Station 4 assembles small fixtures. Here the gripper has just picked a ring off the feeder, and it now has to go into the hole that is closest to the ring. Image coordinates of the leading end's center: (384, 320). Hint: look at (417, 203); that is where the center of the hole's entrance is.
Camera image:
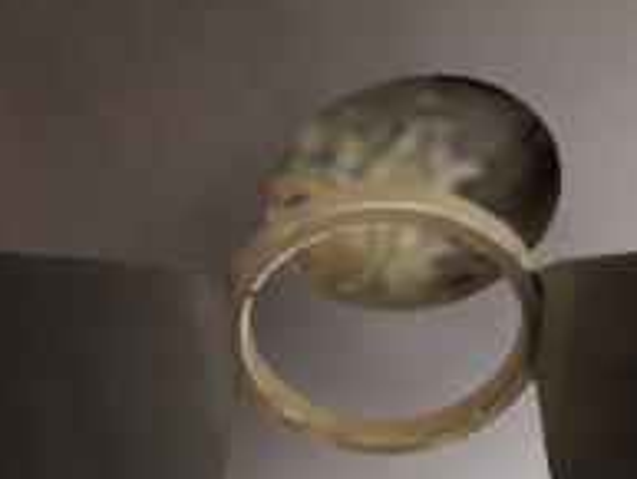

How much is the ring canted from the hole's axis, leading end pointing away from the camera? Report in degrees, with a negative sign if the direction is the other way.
7
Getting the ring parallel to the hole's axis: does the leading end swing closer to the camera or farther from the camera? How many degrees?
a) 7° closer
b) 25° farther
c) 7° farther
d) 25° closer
a
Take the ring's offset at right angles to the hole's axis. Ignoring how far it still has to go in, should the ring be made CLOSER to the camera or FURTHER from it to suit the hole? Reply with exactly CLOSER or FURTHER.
CLOSER
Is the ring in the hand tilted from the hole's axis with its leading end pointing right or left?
Right
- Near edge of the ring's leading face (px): (350, 185)
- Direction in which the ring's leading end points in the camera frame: [0.01, -0.49, 0.87]
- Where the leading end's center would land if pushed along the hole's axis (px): (365, 233)
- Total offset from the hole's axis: 6 mm
